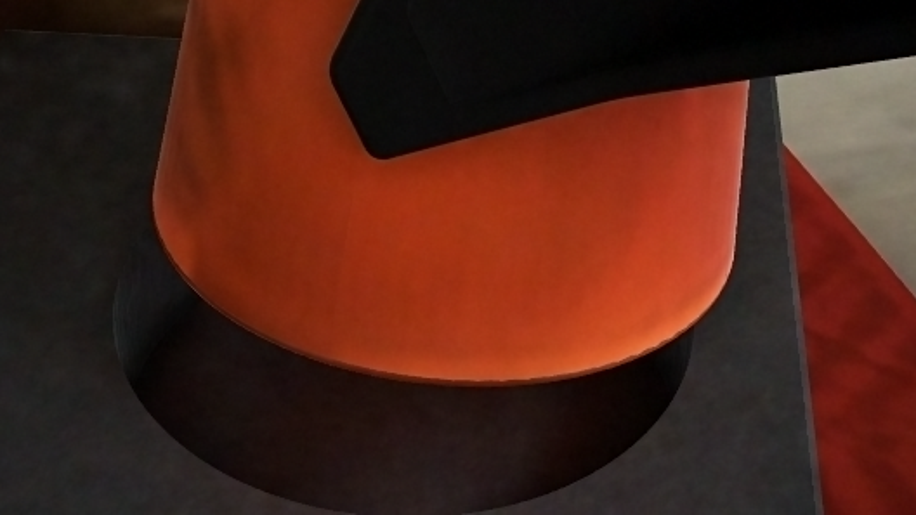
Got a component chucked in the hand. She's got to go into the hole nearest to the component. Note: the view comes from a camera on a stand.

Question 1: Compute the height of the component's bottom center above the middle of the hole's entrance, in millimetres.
11.8
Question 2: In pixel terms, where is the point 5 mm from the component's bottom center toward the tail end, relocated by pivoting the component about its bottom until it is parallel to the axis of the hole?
(444, 178)
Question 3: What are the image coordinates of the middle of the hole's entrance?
(403, 301)
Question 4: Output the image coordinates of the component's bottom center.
(443, 209)
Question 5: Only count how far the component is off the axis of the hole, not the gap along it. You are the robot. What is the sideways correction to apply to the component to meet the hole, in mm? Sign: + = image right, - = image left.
-4.9 mm
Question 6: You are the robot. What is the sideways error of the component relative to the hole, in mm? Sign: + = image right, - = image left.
+4.9 mm
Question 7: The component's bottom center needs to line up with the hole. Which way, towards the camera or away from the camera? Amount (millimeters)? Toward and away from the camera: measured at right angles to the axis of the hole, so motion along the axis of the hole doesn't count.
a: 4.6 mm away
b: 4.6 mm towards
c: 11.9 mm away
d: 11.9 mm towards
b
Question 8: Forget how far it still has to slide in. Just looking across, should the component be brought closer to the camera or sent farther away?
closer
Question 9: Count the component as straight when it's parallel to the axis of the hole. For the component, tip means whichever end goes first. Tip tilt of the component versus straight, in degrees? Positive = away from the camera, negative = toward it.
-6°
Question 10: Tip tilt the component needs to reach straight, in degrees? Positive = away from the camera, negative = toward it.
+6°
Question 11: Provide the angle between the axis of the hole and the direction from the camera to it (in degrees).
48
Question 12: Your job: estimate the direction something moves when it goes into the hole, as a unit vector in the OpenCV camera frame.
[0.00, 0.78, 0.63]
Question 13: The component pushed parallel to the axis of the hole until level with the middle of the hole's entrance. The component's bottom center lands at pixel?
(441, 279)
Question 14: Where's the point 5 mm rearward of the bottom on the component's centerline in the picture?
(446, 175)
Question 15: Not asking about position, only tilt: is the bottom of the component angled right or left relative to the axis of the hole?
Left
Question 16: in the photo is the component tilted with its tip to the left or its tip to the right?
left
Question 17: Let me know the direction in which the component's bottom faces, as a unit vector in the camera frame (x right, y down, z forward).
[-0.06, 0.84, 0.54]
